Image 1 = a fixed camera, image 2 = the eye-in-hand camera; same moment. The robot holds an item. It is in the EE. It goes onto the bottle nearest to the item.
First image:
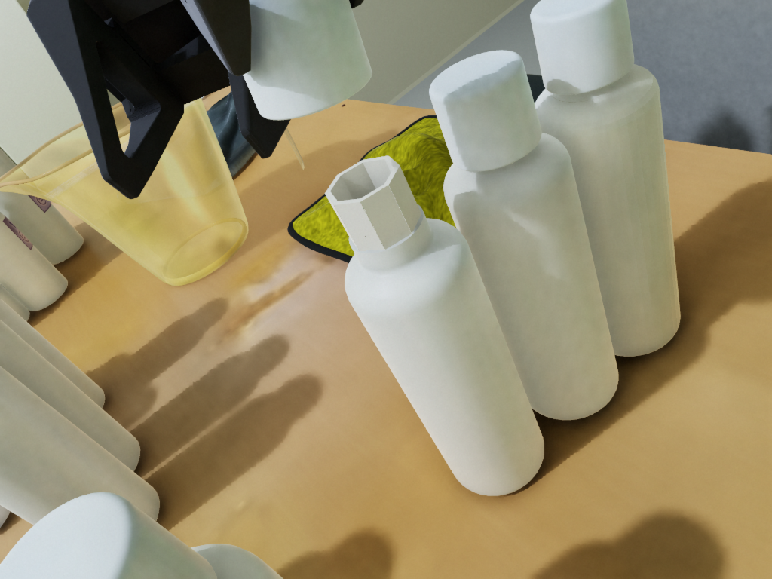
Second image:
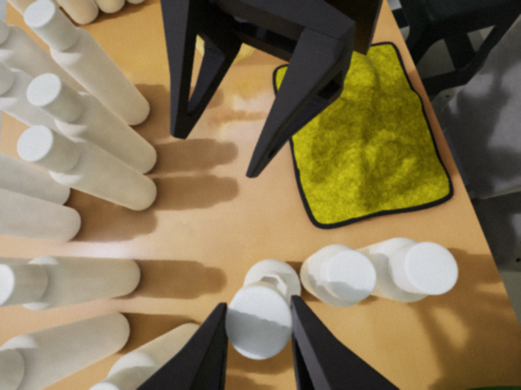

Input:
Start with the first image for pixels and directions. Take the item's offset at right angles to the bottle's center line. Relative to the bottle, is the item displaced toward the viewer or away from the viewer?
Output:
Toward the viewer
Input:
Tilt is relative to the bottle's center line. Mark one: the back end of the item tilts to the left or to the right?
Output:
right
